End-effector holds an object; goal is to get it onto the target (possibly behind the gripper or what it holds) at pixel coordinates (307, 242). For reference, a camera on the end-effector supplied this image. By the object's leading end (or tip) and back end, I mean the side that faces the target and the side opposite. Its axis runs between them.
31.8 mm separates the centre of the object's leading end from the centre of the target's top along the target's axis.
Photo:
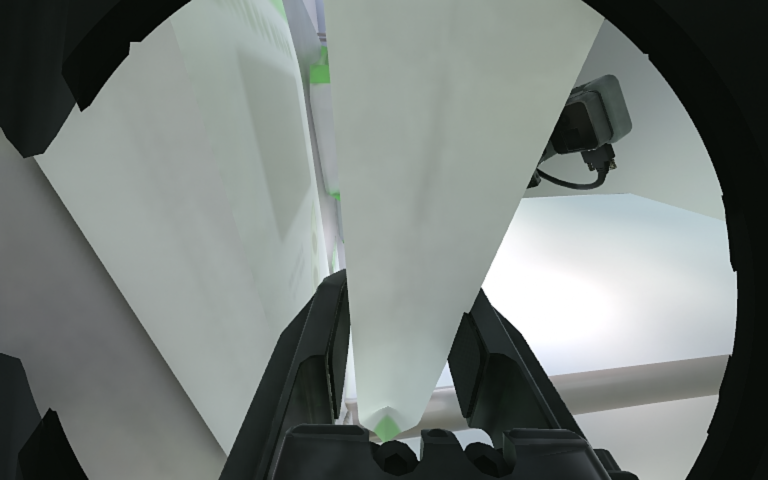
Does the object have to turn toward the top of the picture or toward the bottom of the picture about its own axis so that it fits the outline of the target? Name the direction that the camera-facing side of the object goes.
up
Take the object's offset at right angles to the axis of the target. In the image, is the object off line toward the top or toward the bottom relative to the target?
Toward the top
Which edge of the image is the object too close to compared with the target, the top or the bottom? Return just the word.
top
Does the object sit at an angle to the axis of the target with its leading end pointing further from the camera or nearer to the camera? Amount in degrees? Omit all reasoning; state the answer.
further, 5°
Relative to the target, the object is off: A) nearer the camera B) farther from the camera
A
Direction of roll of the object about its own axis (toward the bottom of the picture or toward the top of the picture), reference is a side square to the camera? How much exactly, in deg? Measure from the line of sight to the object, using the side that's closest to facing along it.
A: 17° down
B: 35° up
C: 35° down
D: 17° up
C
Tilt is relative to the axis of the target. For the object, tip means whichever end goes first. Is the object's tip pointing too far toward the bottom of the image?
No
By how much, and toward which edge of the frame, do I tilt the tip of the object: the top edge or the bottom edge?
6° toward the bottom edge
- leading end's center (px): (364, 213)
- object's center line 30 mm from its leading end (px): (423, 216)
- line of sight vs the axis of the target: 79°
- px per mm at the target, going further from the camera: 0.4
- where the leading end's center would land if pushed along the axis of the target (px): (299, 217)
